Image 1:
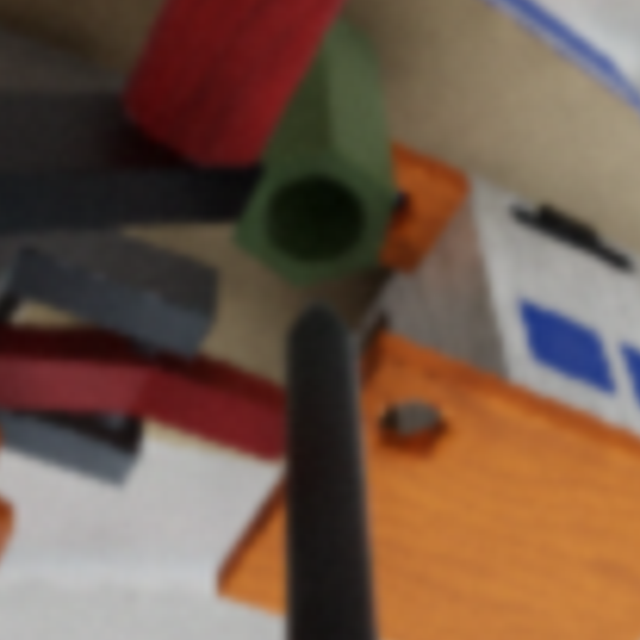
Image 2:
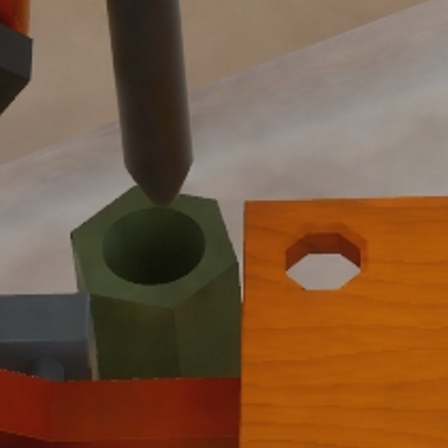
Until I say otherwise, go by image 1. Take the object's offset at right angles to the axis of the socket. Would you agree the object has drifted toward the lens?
No
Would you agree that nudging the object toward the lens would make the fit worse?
No
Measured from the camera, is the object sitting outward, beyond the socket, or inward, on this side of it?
Outward
